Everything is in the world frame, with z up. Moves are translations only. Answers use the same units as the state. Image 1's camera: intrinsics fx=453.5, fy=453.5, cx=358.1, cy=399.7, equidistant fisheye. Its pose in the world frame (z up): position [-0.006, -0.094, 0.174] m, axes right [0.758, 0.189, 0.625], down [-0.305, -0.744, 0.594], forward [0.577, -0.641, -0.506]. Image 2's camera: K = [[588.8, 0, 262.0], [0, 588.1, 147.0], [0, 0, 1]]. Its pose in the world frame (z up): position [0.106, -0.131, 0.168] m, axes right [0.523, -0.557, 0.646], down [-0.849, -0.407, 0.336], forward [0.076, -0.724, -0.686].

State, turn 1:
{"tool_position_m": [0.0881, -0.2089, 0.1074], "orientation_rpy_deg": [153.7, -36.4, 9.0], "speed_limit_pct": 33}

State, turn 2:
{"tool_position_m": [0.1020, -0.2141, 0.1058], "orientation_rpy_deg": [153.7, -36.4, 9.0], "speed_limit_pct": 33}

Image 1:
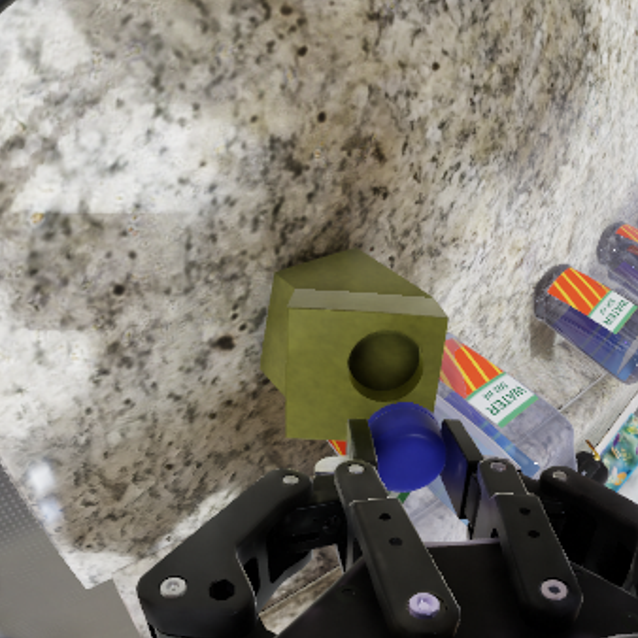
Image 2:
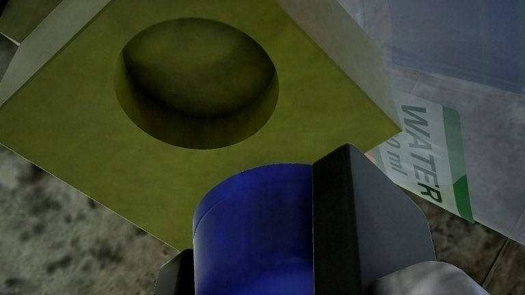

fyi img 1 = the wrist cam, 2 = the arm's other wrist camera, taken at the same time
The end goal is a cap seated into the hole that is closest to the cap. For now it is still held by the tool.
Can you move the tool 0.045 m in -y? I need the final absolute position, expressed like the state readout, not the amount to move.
[0.1020, -0.2591, 0.1058]
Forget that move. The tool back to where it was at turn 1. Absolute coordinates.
[0.0881, -0.2089, 0.1074]
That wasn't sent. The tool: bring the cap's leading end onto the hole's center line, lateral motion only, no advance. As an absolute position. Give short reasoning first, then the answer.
Now at [0.1020, -0.2141, 0.1058]
Move by [-0.0030, 0.0163, -0.0078]
x: 0.1020 - 0.0030 = 0.0990
y: -0.2141 + 0.0163 = -0.1978
z: 0.1058 - 0.0078 = 0.0980
=> [0.0990, -0.1978, 0.0980]
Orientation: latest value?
[153.7, -36.4, 9.0]
